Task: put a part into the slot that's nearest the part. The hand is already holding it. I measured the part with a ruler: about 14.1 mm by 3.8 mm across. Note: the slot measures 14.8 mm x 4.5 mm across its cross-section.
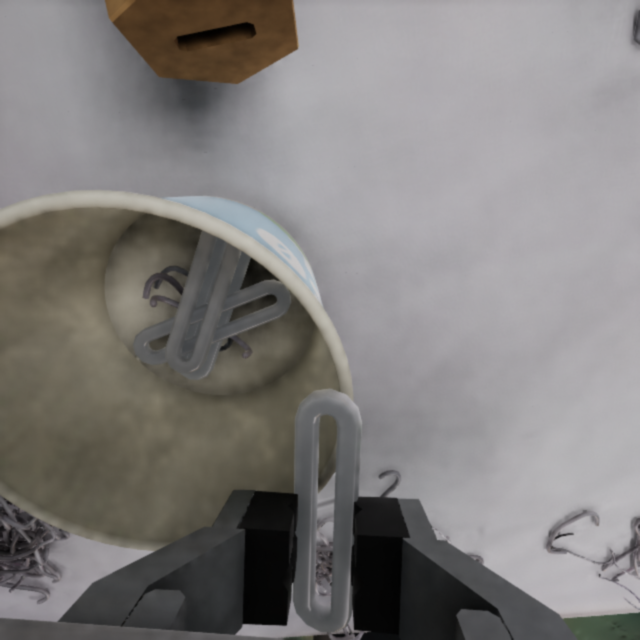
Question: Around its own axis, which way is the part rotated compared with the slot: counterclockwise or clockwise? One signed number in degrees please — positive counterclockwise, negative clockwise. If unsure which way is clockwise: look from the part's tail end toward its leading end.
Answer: 13
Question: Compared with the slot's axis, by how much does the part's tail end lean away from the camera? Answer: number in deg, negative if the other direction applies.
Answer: 5
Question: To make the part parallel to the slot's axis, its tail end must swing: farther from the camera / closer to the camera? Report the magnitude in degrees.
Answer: Closer, 5 degrees
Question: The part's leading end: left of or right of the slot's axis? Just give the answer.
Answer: Right
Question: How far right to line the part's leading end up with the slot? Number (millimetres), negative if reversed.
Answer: -9.1
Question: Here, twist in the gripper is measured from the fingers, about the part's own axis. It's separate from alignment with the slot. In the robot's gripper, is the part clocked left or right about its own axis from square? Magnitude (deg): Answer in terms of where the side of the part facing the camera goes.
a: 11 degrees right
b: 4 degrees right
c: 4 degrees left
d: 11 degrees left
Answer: d
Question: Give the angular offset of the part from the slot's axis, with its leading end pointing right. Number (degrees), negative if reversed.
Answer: 11
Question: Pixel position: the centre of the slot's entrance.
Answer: [215, 37]
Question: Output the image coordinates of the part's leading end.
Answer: [329, 390]
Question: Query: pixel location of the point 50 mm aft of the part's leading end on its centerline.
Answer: [323, 591]
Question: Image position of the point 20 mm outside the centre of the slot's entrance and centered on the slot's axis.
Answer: [237, 149]
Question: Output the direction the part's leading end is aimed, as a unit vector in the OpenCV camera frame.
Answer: [0.02, -0.98, -0.19]
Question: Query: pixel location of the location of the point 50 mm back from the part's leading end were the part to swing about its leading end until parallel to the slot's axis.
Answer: [367, 602]
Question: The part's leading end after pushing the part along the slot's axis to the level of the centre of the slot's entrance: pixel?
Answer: [264, 28]
